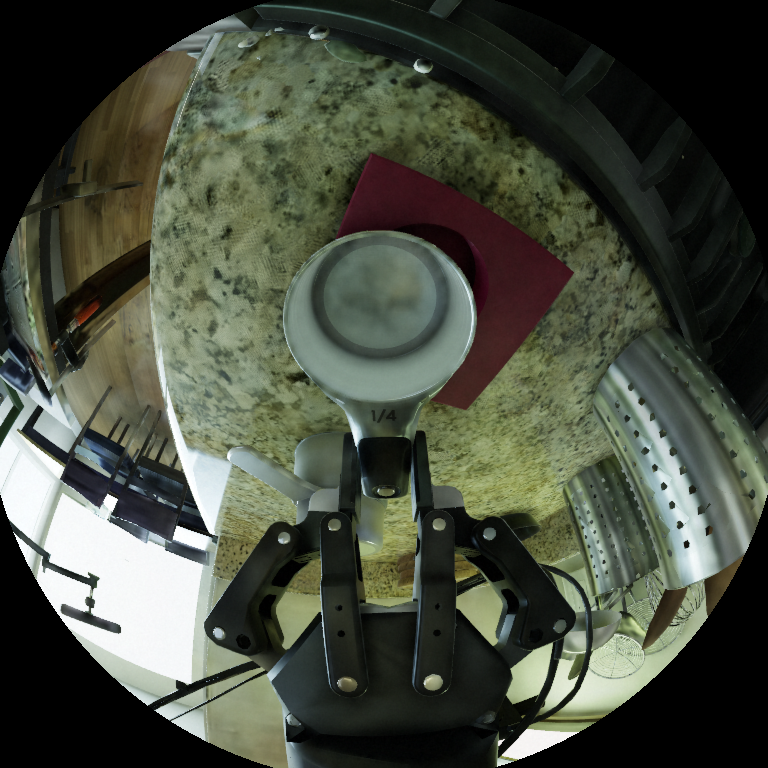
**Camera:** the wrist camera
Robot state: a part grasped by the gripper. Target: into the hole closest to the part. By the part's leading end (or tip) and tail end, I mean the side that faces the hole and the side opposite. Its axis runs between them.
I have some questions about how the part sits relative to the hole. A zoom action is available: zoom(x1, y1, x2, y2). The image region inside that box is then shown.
zoom(220, 100, 640, 520)
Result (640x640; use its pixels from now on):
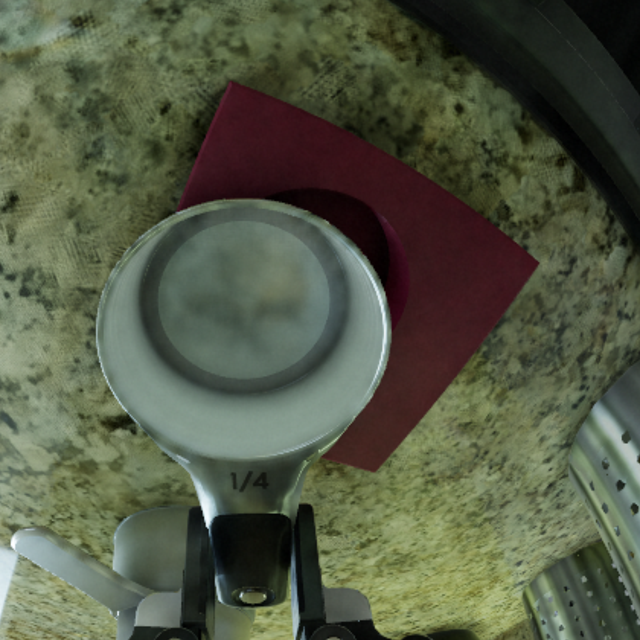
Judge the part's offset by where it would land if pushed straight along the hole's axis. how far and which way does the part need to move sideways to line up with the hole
17.0 mm right
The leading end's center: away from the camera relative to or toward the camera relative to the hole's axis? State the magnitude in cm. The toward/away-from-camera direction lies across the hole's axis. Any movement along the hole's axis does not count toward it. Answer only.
0.41 cm toward
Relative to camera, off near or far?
Near
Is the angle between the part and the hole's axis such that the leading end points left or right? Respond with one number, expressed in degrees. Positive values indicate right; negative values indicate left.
0
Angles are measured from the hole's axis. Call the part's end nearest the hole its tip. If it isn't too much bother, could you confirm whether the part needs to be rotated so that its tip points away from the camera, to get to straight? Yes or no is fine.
No
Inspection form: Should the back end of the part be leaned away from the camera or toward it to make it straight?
The back end should be leaned 5° away from the camera.
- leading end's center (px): (243, 304)
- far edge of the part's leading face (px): (265, 391)
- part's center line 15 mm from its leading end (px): (243, 329)
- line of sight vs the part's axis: 21 degrees
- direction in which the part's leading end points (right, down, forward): [-0.01, -0.63, 0.78]
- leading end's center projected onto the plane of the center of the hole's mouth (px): (243, 291)
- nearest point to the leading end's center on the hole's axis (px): (313, 305)
